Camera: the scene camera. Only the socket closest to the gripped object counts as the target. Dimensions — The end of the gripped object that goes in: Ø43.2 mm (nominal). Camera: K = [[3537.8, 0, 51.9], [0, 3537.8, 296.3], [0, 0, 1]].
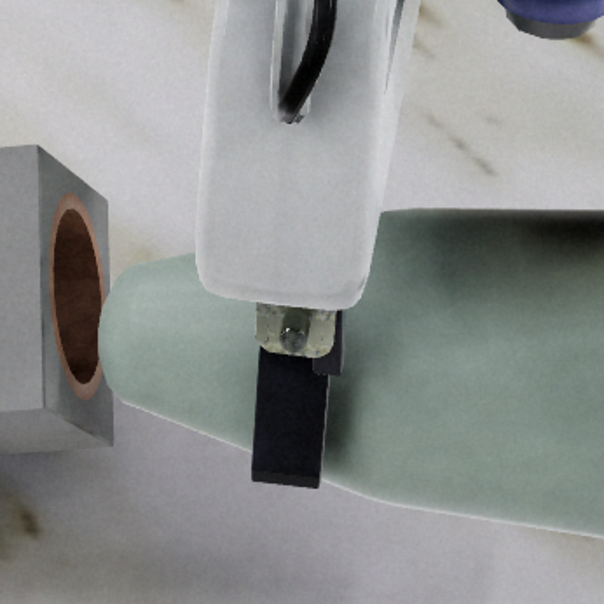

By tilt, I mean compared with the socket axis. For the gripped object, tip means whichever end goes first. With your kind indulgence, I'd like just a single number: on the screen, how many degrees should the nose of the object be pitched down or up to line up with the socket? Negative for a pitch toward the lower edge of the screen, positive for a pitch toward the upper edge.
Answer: -9°
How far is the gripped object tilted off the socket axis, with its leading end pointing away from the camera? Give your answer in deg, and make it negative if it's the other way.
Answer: -5
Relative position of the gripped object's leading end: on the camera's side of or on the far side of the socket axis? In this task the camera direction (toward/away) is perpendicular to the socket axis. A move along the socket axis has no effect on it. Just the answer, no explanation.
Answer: camera's side
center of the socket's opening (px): (78, 296)
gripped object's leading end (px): (99, 330)
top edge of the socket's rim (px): (71, 207)
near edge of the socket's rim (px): (54, 297)
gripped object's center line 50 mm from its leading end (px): (302, 346)
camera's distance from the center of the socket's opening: 88.3 cm
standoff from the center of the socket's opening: 9 mm
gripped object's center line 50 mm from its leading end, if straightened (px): (298, 315)
